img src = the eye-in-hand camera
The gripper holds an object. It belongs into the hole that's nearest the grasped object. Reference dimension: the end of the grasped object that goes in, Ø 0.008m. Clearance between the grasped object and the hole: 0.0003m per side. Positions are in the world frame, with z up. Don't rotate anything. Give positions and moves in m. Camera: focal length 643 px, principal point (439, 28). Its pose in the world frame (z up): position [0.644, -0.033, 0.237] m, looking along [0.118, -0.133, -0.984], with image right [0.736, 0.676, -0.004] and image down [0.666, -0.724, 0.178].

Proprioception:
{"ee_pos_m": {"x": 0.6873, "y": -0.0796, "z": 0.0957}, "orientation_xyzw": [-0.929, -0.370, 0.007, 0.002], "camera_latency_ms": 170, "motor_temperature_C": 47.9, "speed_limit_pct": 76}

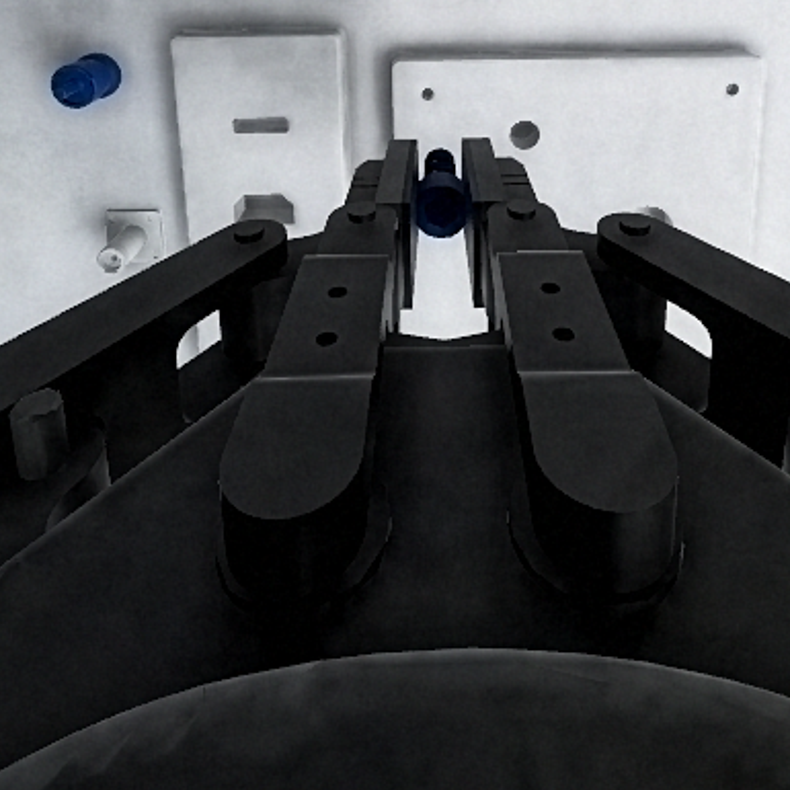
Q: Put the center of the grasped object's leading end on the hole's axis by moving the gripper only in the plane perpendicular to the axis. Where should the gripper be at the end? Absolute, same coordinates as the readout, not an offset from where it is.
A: {"x": 0.7072, "y": -0.0636, "z": 0.0957}

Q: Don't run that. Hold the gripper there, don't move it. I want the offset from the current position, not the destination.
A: {"x": 0.0000, "y": 0.0000, "z": 0.0000}
